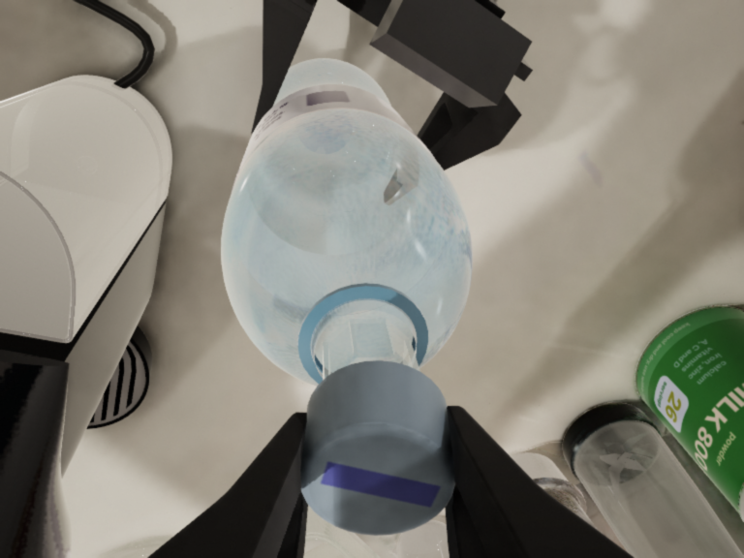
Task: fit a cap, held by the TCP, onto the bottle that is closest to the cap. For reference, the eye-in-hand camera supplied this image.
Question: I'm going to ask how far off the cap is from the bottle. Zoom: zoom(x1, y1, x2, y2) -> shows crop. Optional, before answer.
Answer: zoom(240, 298, 500, 558)
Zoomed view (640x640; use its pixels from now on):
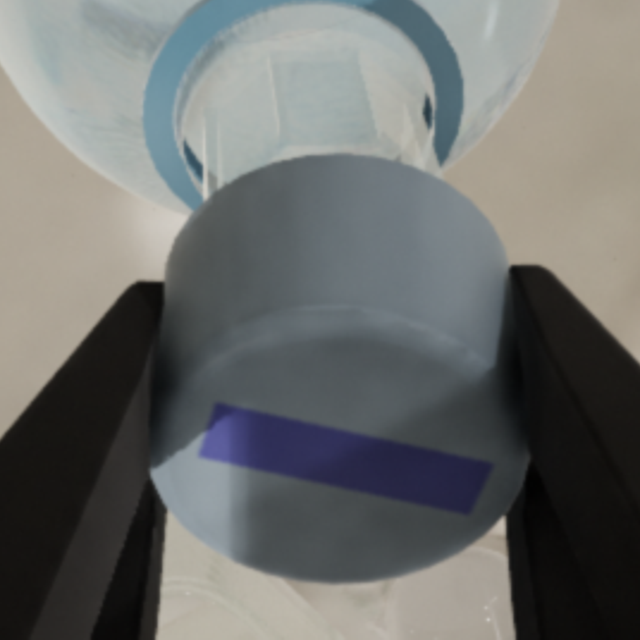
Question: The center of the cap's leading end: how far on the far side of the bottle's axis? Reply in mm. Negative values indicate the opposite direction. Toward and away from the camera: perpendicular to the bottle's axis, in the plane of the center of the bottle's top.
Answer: -2.1
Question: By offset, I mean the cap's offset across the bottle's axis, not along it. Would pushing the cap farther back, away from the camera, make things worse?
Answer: No
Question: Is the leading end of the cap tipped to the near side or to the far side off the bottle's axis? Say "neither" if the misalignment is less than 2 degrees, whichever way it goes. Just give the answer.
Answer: neither
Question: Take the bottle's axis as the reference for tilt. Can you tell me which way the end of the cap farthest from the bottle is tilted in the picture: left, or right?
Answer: Left
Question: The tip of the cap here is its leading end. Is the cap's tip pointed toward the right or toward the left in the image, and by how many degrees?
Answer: Toward the right, 7°
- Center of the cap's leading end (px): (337, 294)
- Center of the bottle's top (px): (326, 229)
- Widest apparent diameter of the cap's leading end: 348 px
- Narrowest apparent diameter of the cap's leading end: 265 px
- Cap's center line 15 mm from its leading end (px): (338, 438)
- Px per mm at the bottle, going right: 11.1
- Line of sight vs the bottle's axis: 39 degrees
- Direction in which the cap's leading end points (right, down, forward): [0.01, -0.47, 0.88]
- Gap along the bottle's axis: 11.0 mm
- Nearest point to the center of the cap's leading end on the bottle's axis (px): (341, 313)
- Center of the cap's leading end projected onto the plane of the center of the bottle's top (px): (322, 211)
